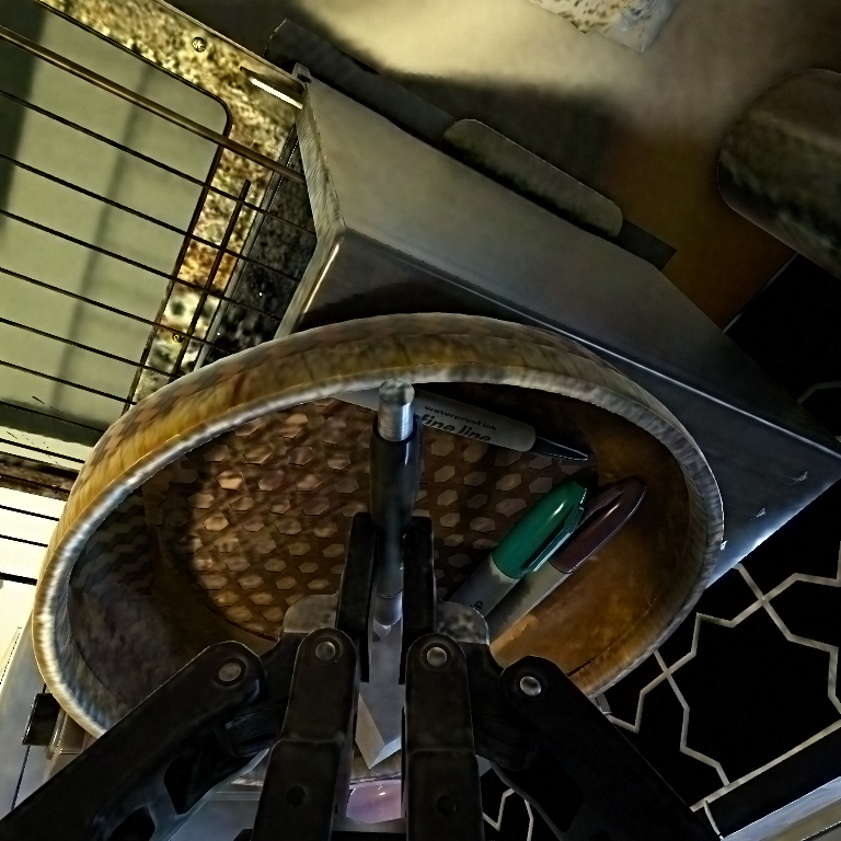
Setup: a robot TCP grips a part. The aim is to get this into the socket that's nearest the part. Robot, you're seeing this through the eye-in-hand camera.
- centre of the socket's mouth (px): (371,621)
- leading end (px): (386,625)
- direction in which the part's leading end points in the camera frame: [-0.06, 0.57, 0.82]
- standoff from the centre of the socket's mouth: 9.9 mm
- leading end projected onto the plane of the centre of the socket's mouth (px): (383,634)
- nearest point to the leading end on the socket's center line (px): (374,613)
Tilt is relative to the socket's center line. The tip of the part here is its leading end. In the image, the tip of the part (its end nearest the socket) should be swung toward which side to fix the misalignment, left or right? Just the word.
left
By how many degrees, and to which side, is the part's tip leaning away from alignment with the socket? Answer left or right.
5 degrees, right
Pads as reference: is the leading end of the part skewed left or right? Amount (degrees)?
0°
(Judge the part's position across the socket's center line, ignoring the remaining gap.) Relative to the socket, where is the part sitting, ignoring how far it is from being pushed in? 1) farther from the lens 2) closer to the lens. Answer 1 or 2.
2
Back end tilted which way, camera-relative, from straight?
Toward the camera.
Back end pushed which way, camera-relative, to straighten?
Away from the camera.
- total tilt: 6°
